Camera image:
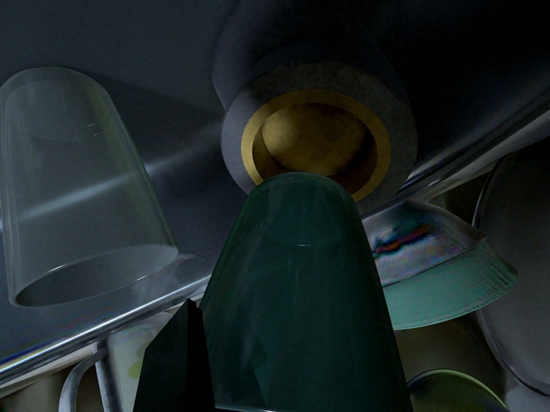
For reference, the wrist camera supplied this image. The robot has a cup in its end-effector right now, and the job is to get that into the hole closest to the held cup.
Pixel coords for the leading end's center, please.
(300, 206)
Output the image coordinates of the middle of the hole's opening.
(312, 160)
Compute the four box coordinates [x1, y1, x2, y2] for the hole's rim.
[252, 102, 377, 203]
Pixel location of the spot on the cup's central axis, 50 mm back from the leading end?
(294, 293)
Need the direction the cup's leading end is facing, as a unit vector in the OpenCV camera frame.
[0.11, -0.78, 0.61]
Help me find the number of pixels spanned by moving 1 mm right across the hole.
1.8
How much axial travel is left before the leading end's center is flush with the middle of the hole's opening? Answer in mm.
20 mm
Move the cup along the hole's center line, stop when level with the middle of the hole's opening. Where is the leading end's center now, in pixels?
(304, 182)
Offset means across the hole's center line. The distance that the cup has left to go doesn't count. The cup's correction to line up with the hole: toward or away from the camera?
Toward
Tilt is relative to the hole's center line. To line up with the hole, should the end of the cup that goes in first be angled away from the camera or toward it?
away
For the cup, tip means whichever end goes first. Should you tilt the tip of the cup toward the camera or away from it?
away
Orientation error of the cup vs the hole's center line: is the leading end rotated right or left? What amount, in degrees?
left, 4°
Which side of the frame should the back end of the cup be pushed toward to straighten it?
Left
